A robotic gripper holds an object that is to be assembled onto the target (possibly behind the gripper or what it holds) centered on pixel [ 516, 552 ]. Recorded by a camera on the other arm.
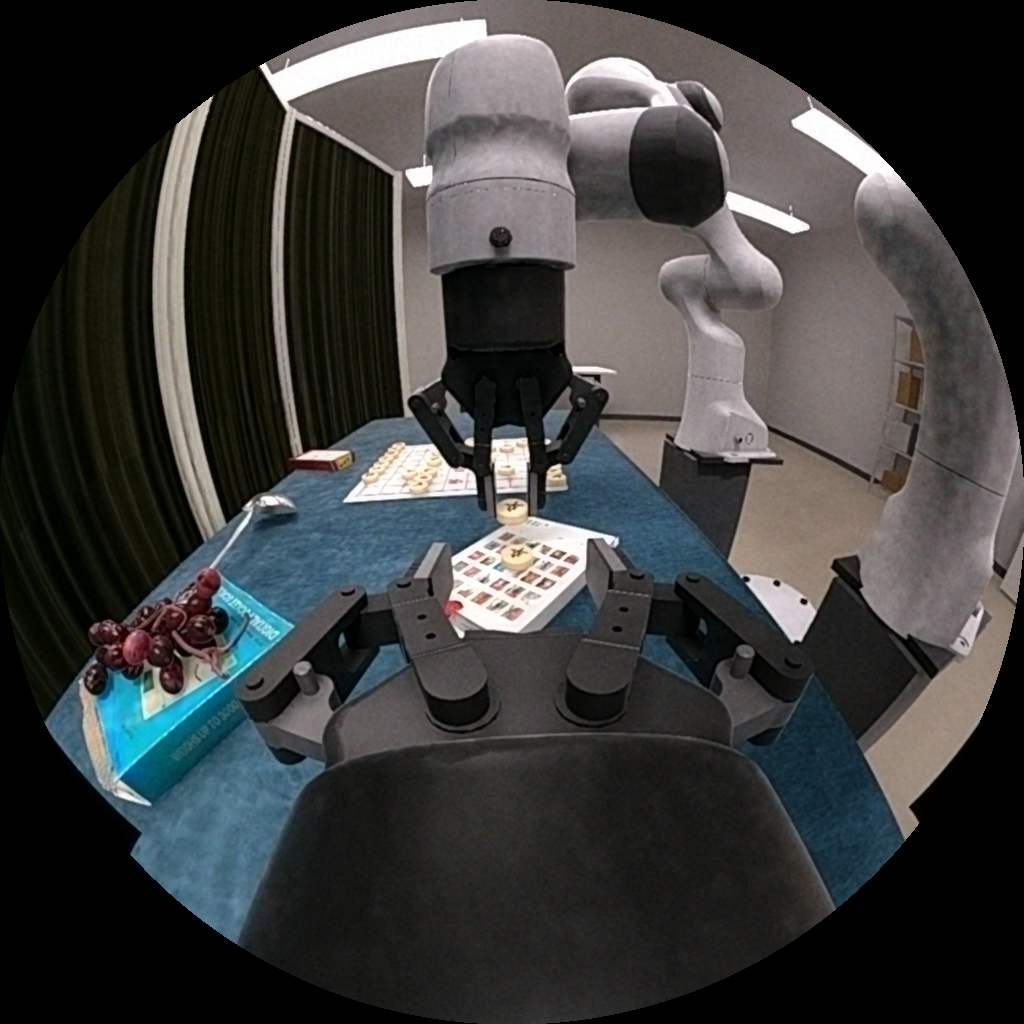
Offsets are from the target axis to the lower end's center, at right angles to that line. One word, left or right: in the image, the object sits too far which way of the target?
left

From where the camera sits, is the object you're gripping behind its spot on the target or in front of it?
Behind

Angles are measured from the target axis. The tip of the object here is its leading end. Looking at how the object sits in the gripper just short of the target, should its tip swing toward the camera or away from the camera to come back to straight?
Its tip should swing 5° toward the camera.

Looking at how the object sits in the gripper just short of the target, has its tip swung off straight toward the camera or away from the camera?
Its tip has swung 5° away from the camera.

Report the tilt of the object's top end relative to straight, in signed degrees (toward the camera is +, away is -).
+5°
